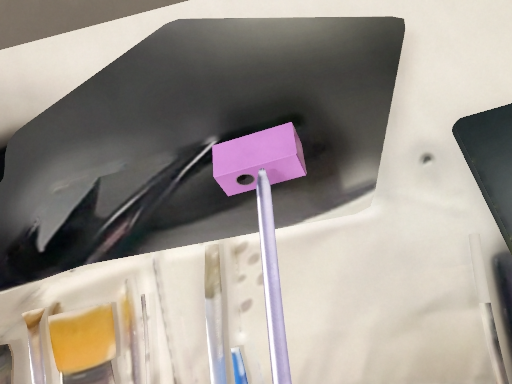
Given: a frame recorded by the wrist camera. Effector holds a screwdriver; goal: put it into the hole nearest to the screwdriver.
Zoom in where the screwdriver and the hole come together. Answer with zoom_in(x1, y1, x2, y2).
zoom_in(190, 120, 350, 280)
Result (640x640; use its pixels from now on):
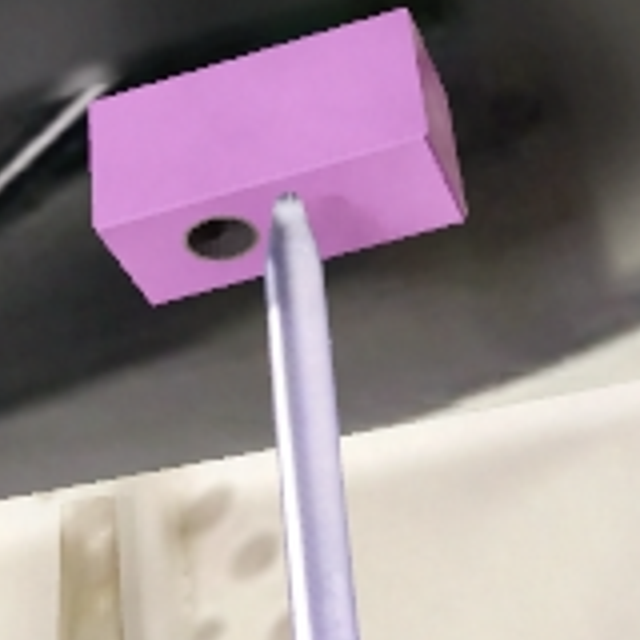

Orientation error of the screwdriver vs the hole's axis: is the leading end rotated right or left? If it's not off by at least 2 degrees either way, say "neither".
neither

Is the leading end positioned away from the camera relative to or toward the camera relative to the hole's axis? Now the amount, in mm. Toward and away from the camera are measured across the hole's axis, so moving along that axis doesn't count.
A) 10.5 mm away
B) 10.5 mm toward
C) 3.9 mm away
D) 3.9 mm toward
B

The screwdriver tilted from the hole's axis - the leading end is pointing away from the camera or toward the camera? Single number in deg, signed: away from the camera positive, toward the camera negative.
-1
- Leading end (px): [287, 199]
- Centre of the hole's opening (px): [221, 238]
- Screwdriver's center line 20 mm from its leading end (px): [304, 387]
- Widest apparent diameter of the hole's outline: 68 px
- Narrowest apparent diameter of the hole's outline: 40 px
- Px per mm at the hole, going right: 10.2
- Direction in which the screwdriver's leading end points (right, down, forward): [-0.07, -0.83, 0.55]
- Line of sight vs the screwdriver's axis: 54 degrees
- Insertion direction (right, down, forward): [-0.08, -0.82, 0.56]
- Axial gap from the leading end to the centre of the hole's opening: 3.9 mm
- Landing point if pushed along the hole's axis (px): [283, 166]
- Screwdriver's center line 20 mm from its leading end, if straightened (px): [307, 385]
